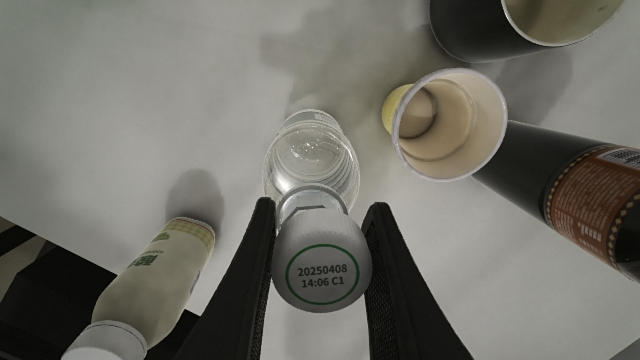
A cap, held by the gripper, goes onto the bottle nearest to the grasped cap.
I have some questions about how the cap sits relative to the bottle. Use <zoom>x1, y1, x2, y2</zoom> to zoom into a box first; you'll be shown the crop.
<zoom>230, 130, 400, 300</zoom>
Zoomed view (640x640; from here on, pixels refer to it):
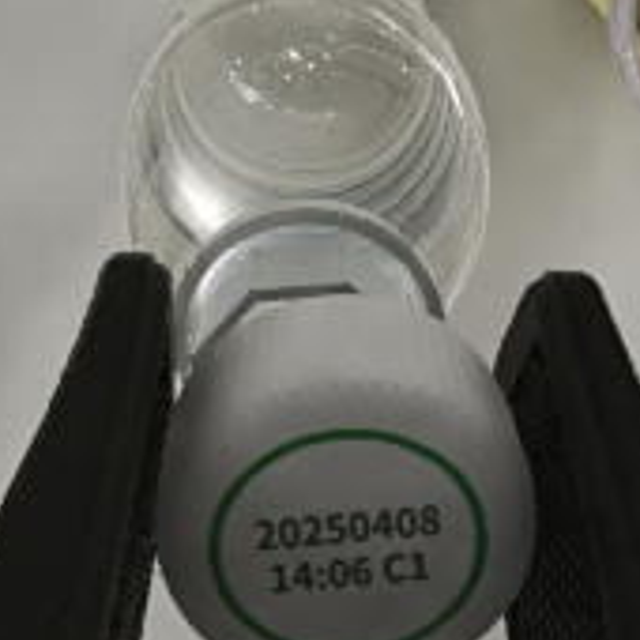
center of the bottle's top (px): [309, 394]
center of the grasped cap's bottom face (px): [339, 446]
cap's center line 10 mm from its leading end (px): [345, 515]
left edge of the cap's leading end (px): [167, 455]
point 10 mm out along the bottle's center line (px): [310, 449]
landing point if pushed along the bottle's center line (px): [334, 373]

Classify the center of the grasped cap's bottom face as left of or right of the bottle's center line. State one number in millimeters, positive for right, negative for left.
3

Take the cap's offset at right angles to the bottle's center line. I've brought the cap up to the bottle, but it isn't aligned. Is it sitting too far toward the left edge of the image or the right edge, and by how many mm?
The right edge, 3 mm

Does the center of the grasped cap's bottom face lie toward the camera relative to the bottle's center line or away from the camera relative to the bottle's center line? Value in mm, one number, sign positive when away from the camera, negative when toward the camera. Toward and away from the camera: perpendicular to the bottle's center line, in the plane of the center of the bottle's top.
-2

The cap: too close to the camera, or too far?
Too close
